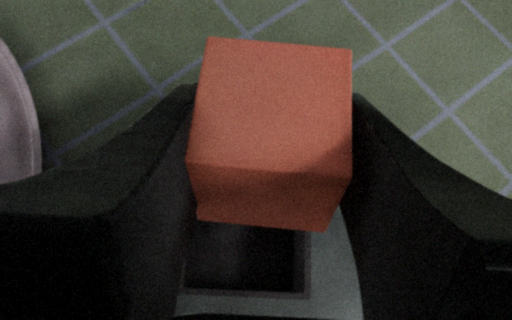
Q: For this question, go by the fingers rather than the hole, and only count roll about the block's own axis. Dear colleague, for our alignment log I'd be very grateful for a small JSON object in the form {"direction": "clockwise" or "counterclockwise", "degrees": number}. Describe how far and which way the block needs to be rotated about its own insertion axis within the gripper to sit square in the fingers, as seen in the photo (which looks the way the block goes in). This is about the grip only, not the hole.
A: {"direction": "counterclockwise", "degrees": 2}
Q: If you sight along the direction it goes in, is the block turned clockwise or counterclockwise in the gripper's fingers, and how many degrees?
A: Clockwise, 2 degrees
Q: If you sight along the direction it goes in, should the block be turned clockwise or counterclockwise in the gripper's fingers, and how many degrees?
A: Counterclockwise, 2 degrees
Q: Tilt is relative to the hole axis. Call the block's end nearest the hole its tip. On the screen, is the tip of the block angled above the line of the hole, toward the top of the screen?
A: No
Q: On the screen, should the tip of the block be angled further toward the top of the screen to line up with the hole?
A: Yes
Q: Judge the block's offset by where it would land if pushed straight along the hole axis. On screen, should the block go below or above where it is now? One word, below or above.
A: below
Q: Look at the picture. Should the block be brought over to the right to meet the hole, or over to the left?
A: left
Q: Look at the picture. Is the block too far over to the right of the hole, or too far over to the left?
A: right
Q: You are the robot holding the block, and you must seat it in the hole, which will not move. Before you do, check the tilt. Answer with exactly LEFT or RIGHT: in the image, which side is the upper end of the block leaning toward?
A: LEFT
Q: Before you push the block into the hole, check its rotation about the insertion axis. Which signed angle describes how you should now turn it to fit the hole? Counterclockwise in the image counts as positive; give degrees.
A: +4°
